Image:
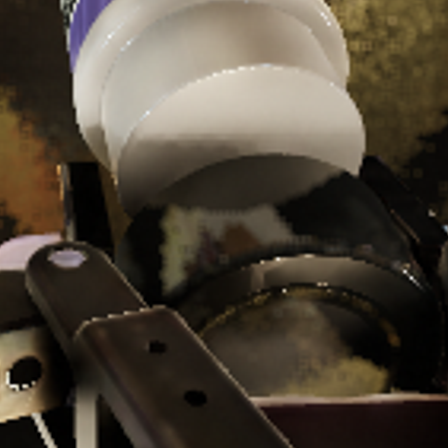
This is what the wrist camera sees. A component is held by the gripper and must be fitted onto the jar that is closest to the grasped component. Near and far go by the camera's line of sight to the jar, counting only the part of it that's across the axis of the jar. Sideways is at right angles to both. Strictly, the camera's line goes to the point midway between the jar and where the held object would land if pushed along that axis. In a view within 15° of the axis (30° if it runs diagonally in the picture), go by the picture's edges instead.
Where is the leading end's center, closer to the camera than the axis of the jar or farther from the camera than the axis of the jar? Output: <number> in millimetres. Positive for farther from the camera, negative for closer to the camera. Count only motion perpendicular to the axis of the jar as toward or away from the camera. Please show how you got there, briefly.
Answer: Leading end at (252,269), jar at (239,169)
Gap along the axis ≈ 6.3 mm
Pushed straight on, it lands at (242,241)
Its miss has a component of 68.8 px farther from the camera
Scale that way ≈ 4.41 px/mm
Offset = 68.8 / 4.41 = 15.6 mm
=> +15.6

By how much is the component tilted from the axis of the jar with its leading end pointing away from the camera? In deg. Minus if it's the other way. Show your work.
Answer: Leading end at (252,269)
20 mm back along its center line: (284,362)
If it were straight, that would be at (287,372)
The difference has a component of 9.3 px closer to the camera
At about 4.21 px/mm, that's 9.3 / 4.21 = 2.2 mm
Its back end leans asin(2.2 / 20) = 6° that way, so its leading end points farther from the camera
=> +6
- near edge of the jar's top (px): (206,74)
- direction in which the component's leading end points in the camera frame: [-0.02, -0.53, 0.85]
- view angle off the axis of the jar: 43°
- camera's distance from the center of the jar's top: 13.8 cm
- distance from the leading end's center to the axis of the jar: 16.0 mm
